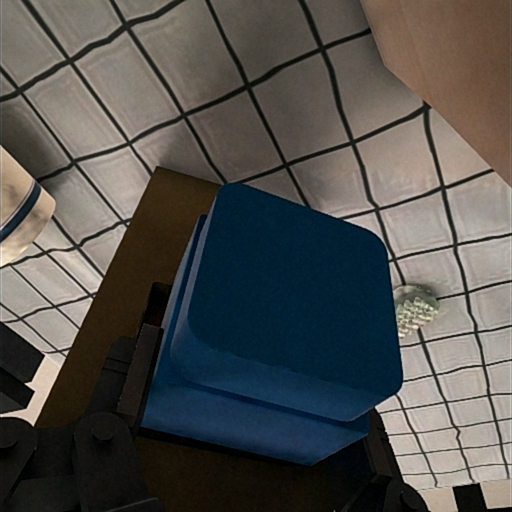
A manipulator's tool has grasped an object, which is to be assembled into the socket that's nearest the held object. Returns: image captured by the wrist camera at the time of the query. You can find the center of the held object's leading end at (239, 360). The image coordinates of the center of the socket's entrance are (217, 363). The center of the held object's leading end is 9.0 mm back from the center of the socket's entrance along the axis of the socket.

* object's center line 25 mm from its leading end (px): (263, 329)
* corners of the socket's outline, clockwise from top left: (153, 280), (298, 317), (299, 469), (102, 429)
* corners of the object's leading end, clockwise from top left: (177, 271), (315, 314), (313, 467), (132, 424)
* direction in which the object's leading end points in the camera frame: [-0.35, 0.59, 0.72]
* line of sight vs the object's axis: 31°
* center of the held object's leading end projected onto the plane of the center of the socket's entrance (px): (233, 372)
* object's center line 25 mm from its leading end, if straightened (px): (258, 320)

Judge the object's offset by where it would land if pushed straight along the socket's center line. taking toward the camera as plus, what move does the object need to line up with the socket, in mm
-0.8 mm

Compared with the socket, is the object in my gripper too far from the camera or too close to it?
It's too close to the camera.

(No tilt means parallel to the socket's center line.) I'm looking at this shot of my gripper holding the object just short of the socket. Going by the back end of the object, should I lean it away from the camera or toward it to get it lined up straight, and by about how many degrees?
Away from the camera, 5°

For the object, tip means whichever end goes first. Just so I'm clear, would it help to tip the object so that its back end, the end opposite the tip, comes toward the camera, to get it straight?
No

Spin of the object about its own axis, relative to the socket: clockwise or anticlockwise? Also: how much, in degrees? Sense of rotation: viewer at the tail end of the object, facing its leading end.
0°

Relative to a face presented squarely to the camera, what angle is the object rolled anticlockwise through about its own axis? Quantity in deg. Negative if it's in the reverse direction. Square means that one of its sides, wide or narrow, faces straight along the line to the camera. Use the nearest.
27

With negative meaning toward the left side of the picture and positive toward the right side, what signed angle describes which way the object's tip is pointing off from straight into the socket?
-6°
